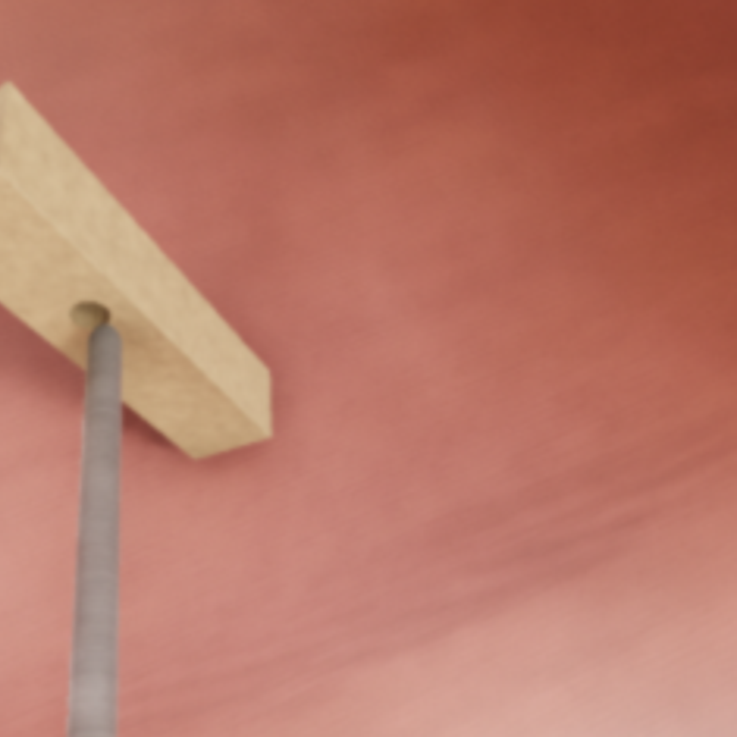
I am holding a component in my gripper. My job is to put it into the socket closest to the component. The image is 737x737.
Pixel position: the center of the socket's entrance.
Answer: (90, 315)
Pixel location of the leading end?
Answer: (105, 333)
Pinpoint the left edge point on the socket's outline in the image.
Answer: (68, 313)
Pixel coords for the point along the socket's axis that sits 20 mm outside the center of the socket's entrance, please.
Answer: (84, 401)
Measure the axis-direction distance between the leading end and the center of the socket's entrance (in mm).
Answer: 3.0
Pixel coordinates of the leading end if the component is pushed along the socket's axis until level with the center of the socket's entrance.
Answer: (105, 321)
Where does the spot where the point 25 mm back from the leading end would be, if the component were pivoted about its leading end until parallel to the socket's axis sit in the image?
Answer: (98, 442)
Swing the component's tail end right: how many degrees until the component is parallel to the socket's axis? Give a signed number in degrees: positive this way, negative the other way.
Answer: -1
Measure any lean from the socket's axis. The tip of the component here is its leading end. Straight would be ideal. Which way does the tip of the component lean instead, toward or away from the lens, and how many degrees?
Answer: Away from the lens, 17°
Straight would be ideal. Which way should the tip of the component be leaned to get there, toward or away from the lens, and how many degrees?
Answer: Toward the lens, 17°
